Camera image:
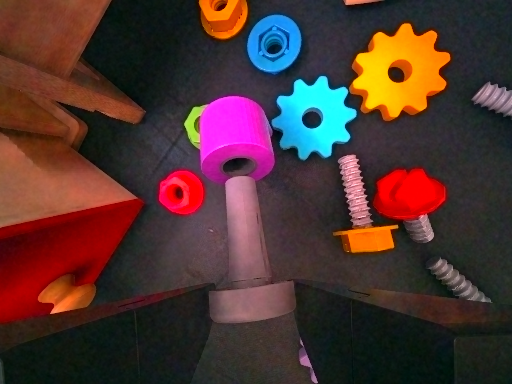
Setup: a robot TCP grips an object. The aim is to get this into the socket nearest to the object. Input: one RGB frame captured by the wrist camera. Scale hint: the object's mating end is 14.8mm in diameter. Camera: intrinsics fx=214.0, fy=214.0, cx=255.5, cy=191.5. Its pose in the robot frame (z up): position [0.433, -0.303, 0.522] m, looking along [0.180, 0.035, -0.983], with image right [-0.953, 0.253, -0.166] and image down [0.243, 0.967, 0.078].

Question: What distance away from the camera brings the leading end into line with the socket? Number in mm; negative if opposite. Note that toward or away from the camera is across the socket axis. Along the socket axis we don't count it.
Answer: -2
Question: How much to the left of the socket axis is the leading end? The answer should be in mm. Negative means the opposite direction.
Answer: 0
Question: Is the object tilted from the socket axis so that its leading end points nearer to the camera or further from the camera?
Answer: nearer
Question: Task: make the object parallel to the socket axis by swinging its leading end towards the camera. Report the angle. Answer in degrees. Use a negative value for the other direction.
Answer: -5
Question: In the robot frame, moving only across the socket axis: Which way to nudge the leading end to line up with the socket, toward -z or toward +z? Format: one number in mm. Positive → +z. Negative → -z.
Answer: 1
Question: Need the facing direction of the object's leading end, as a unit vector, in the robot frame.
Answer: [-0.04, -0.91, -0.41]
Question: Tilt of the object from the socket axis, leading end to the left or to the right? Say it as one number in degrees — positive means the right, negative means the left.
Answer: 1
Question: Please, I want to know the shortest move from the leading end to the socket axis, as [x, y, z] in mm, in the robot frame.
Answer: [-0.7, -0.8, 1.5]
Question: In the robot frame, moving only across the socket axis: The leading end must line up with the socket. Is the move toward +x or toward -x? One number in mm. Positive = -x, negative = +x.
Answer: 1
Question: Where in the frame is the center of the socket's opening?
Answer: [238, 167]
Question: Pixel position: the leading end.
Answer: [240, 182]
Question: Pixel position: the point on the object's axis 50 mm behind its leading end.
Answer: [252, 298]
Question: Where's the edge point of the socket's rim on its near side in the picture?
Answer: [237, 157]
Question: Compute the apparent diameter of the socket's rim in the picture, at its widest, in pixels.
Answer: 32 px
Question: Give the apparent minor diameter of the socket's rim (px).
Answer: 18 px
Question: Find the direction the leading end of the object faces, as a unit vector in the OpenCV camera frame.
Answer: [-0.12, -0.92, 0.37]
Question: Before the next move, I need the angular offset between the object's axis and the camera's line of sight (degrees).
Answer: 65°
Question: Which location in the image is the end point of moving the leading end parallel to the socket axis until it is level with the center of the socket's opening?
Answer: [238, 169]
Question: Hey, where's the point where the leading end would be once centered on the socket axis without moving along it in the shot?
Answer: [240, 180]
